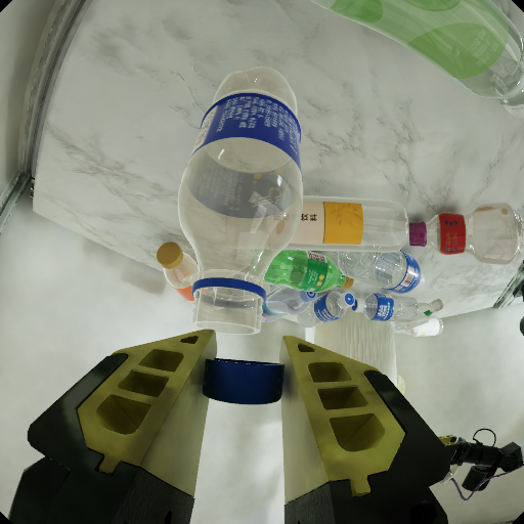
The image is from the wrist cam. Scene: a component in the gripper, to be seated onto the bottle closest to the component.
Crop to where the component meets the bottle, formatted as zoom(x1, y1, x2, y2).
zoom(130, 290, 340, 500)
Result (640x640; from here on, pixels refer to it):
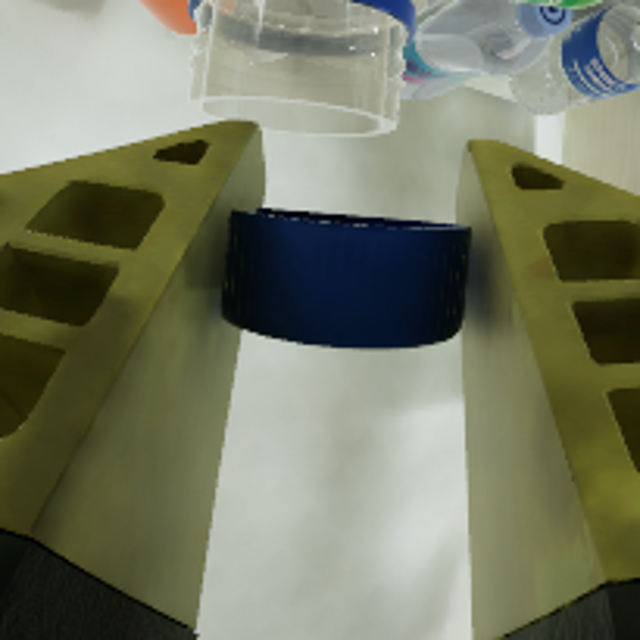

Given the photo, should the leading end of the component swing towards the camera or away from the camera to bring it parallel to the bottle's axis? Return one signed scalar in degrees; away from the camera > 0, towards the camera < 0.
4
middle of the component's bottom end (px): (346, 218)
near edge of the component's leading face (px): (351, 224)
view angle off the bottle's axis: 81°
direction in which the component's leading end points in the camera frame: [0.07, -0.93, 0.36]
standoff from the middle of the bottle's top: 11.1 mm
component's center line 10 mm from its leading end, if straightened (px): (338, 304)
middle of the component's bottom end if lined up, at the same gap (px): (281, 212)
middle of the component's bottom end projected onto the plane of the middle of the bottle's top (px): (354, 123)
